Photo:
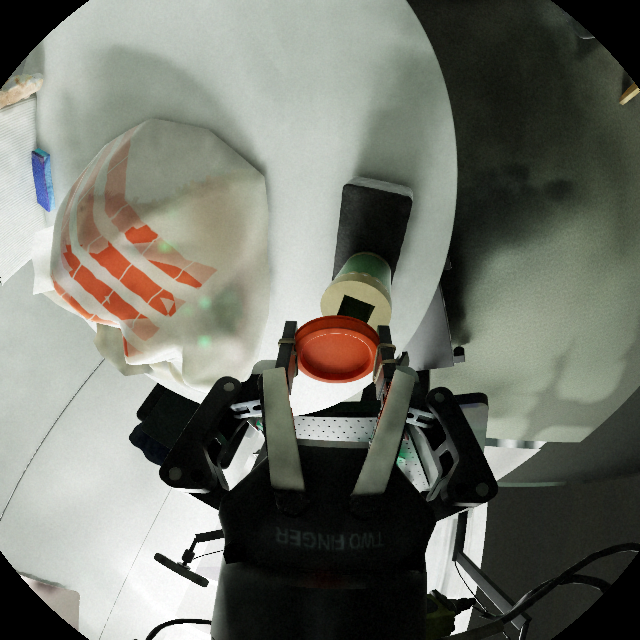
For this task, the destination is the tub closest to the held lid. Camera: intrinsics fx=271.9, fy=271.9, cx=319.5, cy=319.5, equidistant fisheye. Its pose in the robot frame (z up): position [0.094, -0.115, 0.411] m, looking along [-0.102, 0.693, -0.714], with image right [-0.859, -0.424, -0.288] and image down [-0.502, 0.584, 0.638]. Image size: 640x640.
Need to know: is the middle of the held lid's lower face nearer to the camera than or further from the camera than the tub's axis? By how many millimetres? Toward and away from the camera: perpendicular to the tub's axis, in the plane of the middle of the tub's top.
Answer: further, 6 mm

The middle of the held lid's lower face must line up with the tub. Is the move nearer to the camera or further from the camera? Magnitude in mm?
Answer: nearer, 6 mm

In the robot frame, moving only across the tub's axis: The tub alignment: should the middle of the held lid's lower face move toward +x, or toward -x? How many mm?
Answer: -x, 2 mm

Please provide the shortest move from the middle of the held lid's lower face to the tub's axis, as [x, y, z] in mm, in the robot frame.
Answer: [-1.9, -6.5, 0.0]

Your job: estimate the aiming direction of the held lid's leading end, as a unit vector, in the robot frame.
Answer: [0.21, 0.10, -0.97]

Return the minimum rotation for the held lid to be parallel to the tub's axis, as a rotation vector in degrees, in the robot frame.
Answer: [-6, 12, 0]

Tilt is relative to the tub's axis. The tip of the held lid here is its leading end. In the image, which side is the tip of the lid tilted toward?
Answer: Left

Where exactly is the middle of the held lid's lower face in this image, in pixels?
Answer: (336, 349)

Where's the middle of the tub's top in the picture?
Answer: (354, 312)

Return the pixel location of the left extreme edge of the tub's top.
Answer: (320, 300)

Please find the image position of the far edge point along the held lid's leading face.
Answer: (328, 375)

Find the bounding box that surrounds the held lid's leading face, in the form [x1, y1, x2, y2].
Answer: [291, 314, 381, 375]

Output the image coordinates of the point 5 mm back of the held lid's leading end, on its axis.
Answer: (336, 355)

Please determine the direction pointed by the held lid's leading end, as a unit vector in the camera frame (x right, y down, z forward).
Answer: [0.06, -0.67, 0.74]

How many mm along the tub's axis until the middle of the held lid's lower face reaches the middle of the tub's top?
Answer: 30 mm

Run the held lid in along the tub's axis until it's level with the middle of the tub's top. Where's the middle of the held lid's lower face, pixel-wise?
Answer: (347, 316)

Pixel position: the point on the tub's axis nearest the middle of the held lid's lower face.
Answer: (344, 344)

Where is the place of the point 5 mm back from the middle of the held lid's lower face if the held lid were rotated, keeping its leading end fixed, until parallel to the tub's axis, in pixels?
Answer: (334, 355)
